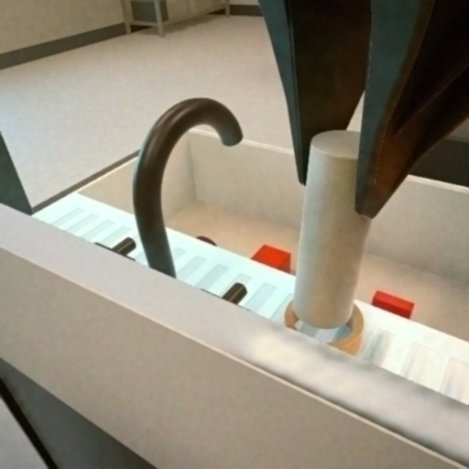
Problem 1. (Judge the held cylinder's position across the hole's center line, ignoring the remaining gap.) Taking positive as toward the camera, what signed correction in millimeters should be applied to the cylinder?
-1 mm
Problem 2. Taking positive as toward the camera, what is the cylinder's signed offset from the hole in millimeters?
+1 mm
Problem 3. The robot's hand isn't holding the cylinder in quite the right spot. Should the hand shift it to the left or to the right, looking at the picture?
It should shift it to the right.
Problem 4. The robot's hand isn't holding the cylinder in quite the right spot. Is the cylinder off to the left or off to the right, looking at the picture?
It's off to the left.
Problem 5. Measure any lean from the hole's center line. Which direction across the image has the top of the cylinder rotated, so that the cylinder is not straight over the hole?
Right
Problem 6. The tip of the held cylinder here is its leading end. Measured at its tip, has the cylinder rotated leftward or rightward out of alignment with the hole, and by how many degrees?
Leftward, 3.2°
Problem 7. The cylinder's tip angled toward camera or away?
toward
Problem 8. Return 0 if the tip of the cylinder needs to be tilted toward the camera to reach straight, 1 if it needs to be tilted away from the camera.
1
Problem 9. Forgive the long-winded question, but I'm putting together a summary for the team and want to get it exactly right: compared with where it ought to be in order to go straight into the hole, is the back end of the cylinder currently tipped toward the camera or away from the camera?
Away
